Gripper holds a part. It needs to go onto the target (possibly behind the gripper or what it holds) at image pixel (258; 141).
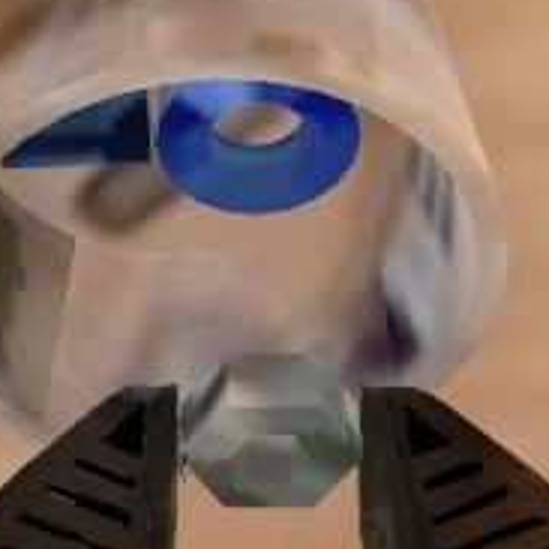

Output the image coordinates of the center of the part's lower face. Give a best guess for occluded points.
[269, 405]
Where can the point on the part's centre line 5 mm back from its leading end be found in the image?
[271, 459]
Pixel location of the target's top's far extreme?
[262, 215]
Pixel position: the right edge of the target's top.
[360, 135]
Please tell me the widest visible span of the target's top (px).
204 px
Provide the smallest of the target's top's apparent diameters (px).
152 px
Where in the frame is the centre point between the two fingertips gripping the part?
[268, 417]
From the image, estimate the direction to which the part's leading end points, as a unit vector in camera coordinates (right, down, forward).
[0.00, -0.66, 0.75]
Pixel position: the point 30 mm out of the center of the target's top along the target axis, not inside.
[276, 444]
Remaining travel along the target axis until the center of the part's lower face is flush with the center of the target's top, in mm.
19.1 mm
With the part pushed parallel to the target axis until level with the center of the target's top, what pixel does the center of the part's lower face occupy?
[258, 224]
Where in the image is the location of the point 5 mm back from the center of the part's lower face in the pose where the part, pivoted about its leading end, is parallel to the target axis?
[272, 459]
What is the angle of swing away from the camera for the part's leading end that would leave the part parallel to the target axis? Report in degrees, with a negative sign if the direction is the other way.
-0.6
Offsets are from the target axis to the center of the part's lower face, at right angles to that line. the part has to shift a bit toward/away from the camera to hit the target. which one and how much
toward, 8.9 mm
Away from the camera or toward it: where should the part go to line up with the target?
Toward it
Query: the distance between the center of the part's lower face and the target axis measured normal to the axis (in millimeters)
9.0 mm
